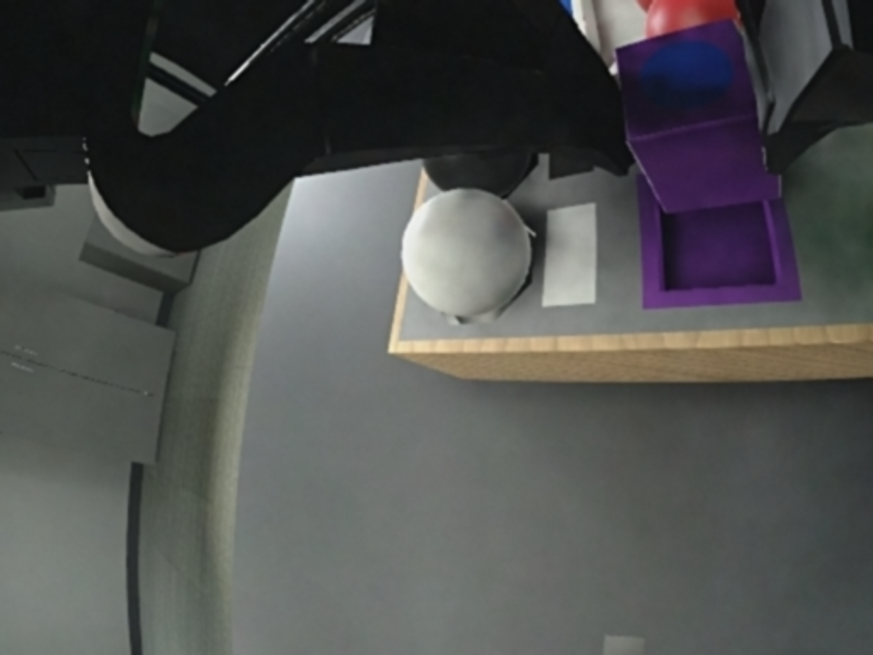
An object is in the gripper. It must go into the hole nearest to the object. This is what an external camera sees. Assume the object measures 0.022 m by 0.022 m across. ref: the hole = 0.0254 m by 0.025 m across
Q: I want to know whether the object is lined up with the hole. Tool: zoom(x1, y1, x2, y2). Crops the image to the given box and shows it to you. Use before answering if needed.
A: zoom(540, 30, 860, 350)
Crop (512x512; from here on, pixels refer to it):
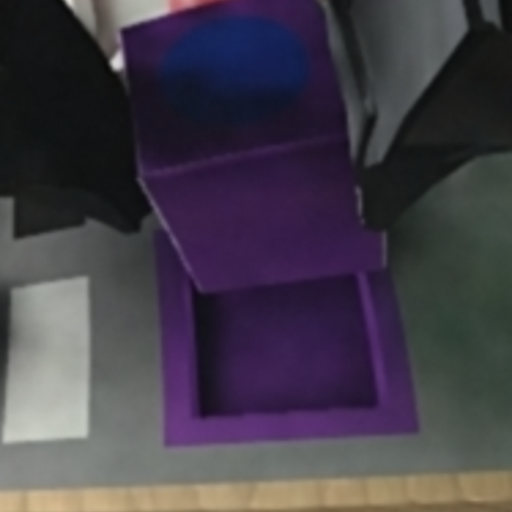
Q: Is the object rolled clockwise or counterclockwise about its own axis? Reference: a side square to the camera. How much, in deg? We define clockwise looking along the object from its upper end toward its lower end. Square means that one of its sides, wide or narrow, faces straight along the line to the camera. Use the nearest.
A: 4 degrees clockwise
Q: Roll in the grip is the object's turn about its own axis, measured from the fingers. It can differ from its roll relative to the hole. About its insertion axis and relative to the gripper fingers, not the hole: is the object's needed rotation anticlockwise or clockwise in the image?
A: clockwise
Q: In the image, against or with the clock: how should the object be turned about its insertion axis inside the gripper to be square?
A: with the clock
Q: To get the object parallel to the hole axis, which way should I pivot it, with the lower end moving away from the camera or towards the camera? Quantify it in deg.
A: 1 degree towards
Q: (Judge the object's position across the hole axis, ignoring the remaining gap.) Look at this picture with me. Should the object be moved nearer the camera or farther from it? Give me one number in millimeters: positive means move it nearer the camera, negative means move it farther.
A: +9 mm
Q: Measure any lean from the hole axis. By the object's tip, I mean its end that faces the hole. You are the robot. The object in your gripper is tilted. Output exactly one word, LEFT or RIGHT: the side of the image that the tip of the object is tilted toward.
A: RIGHT
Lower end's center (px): [278, 202]
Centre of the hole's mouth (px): [279, 317]
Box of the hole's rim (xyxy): [178, 227, 388, 417]
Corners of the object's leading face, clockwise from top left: [182, 149], [343, 117], [387, 272], [200, 297]
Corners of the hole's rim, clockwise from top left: [178, 246], [356, 227], [388, 407], [187, 417]
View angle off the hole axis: 29 degrees
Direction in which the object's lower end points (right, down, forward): [0.67, 0.26, 0.70]
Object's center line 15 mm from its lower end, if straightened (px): [261, 111]
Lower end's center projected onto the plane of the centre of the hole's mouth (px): [285, 257]
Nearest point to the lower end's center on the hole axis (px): [272, 266]
